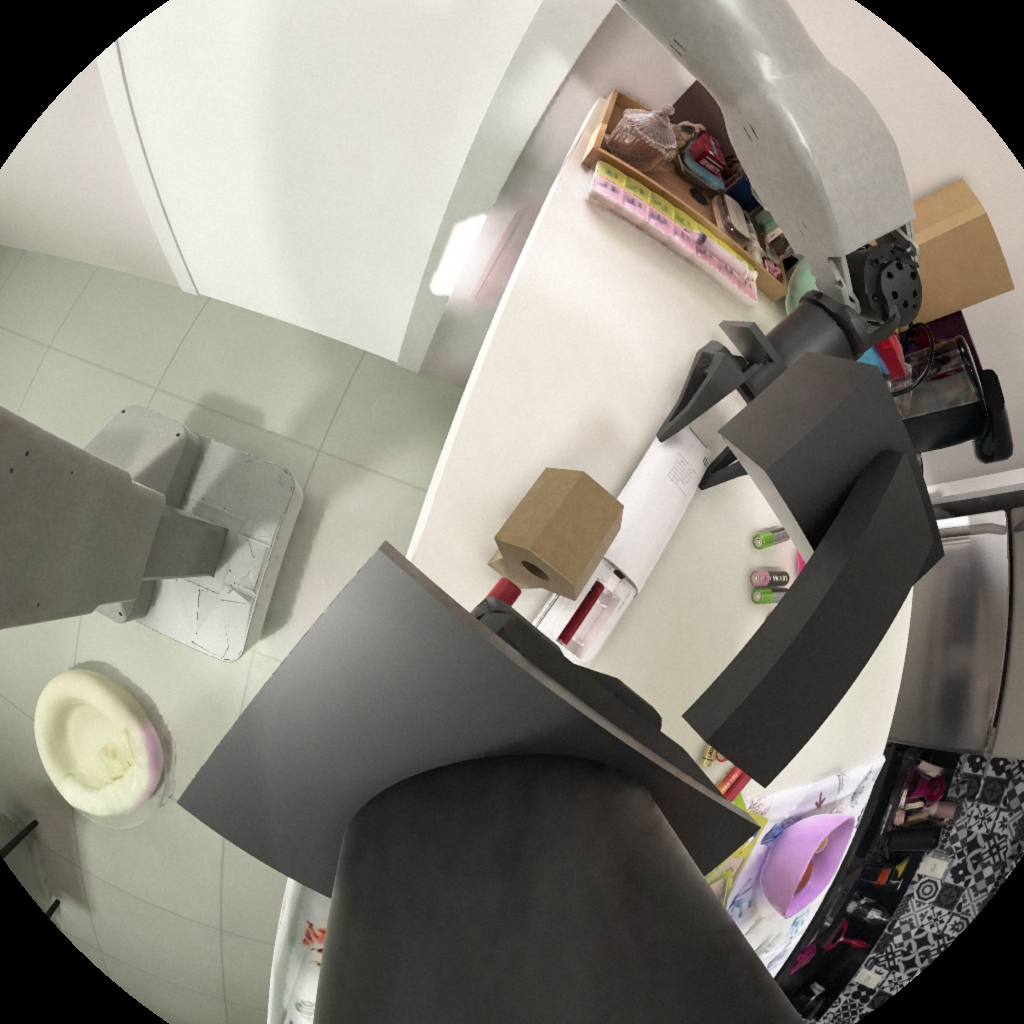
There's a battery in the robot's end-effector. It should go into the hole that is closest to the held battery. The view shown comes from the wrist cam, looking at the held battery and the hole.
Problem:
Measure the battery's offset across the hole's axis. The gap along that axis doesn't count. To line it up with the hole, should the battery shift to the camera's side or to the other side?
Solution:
the other side

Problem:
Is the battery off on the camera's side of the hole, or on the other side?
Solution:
the camera's side

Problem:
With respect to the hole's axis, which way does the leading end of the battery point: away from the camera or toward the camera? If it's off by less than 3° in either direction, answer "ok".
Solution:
ok

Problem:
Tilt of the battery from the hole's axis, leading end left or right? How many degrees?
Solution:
right, 2°
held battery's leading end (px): (512, 583)
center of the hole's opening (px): (535, 570)
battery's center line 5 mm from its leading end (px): (504, 593)
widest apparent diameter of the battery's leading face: 26 px
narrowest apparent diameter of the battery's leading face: 5 px
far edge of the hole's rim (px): (532, 573)
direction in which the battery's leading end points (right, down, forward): [0.60, -0.74, 0.30]
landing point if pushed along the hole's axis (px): (534, 552)
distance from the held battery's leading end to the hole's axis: 24 mm
